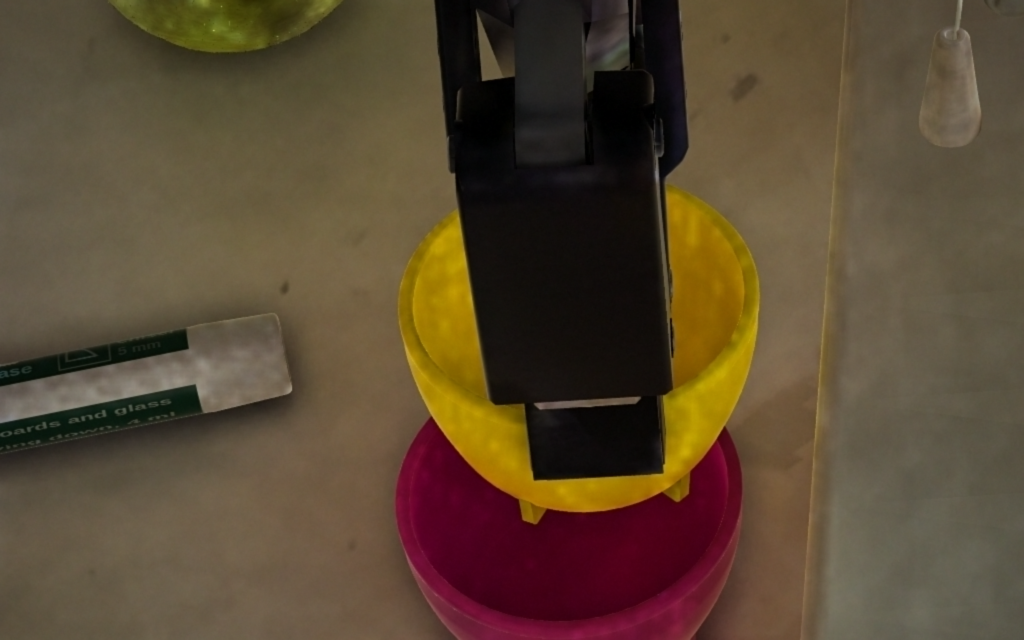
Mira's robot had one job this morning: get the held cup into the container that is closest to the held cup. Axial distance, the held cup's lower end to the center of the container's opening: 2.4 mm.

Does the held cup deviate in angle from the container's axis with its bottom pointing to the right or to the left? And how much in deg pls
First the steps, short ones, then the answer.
Bottom at (589, 434)
10 mm back along its center line: (585, 394)
If it were straight, that would be at (584, 398)
The difference has a component of 2.2 px to the right
At about 5.96 px/mm, that's 2.2 / 5.96 = 0.4 mm
Its rear end leans asin(0.4 / 10) = 2° that way, so its bottom points to the left
Final answer: 2° left
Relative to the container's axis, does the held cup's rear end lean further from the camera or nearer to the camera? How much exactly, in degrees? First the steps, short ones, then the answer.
Bottom at (589, 434)
10 mm back along its center line: (585, 394)
If it were straight, that would be at (584, 398)
The difference has a component of 3.8 px further from the camera
At about 4.66 px/mm, that's 3.8 / 4.66 = 0.8 mm
Its rear end leans asin(0.8 / 10) = 5° that way, so its bottom points nearer to the camera
Final answer: 5° further
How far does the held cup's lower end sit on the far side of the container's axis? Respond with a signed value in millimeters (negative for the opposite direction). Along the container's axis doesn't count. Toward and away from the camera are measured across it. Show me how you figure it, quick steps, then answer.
Bottom at (589, 434), container at (567, 487)
Gap along the axis ≈ 2.4 mm
Pushed straight in, it lands at (590, 443)
Its miss has a component of 40.9 px further from the camera
Scale that way ≈ 4.68 px/mm
Offset = 40.9 / 4.68 = 8.7 mm
Final answer: 8.7
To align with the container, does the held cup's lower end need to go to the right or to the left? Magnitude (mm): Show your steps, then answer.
Bottom at (589, 434), container at (567, 487)
Gap along the axis ≈ 2.4 mm
Pushed straight in, it lands at (590, 443)
Its miss has a component of 28.4 px to the right
Scale that way ≈ 5.89 px/mm
Offset = 28.4 / 5.89 = 4.8 mm
Final answer: 4.8 mm left
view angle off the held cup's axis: 43°
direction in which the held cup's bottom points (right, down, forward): [0.07, 0.70, 0.71]
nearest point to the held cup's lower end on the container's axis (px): (566, 478)
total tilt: 5°
